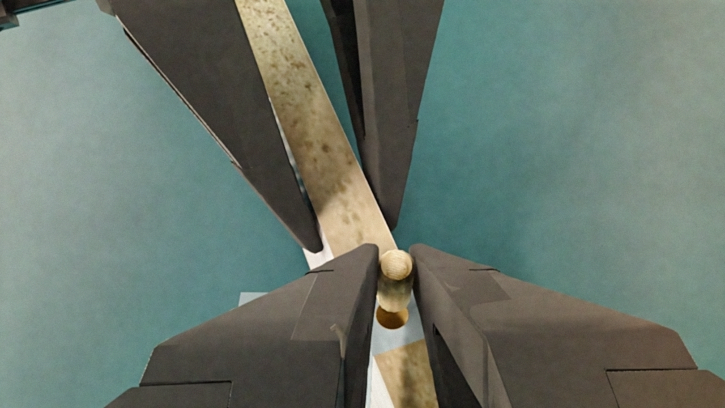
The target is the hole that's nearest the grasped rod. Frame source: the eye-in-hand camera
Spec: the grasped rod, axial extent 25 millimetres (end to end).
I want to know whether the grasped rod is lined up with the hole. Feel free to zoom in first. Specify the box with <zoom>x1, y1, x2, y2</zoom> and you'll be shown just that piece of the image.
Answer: <zoom>310, 200, 470, 360</zoom>
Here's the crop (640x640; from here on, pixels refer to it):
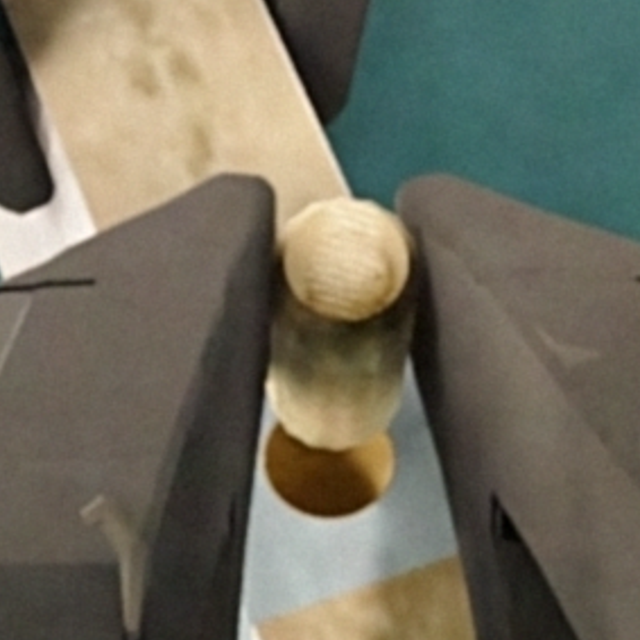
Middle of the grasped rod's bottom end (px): (334, 390)
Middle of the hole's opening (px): (328, 459)
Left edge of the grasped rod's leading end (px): (267, 386)
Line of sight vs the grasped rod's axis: 16 degrees
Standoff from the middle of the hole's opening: 5 mm
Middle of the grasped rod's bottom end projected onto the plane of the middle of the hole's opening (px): (332, 431)
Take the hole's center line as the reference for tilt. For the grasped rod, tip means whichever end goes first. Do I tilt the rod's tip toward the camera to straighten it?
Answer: Yes.
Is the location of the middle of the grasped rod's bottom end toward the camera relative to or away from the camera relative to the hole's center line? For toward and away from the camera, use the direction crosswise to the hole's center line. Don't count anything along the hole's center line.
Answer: Away
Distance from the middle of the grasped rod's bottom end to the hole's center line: 2 mm
